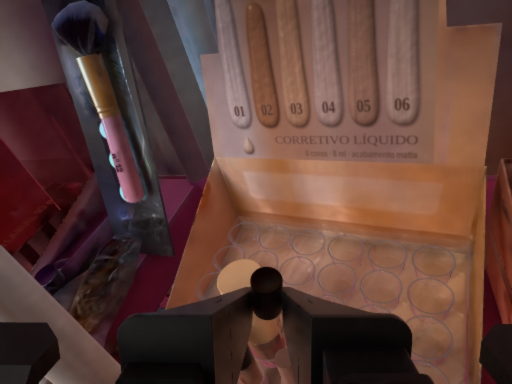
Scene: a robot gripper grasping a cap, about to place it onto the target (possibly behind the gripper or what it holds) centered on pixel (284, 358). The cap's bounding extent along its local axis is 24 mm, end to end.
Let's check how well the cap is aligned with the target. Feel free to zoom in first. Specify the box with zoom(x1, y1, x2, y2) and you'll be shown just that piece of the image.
zoom(200, 254, 330, 384)
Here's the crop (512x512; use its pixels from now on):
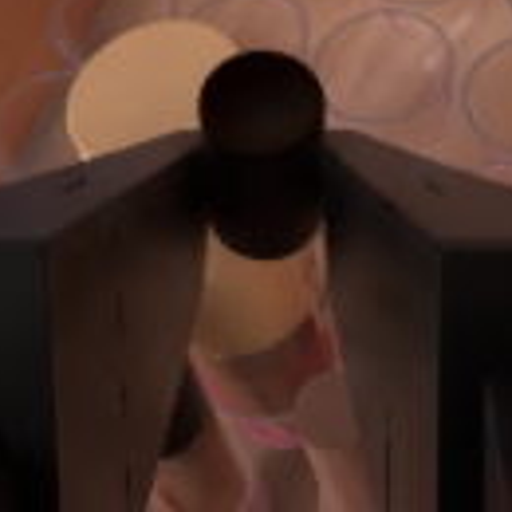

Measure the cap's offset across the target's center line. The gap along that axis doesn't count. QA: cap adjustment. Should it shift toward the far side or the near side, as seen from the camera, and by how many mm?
Near side, 8.0 mm

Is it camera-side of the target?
No.

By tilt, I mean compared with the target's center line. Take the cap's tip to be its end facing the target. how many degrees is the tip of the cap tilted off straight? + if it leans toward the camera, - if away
-7°

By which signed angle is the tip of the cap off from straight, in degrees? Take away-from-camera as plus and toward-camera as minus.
+7°
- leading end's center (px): (265, 209)
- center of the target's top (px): (332, 409)
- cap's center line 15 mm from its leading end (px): (262, 140)
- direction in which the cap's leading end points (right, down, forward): [0.05, 0.75, 0.66]
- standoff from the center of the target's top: 34.7 mm
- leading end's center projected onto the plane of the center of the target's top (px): (324, 352)
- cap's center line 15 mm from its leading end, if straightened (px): (236, 136)
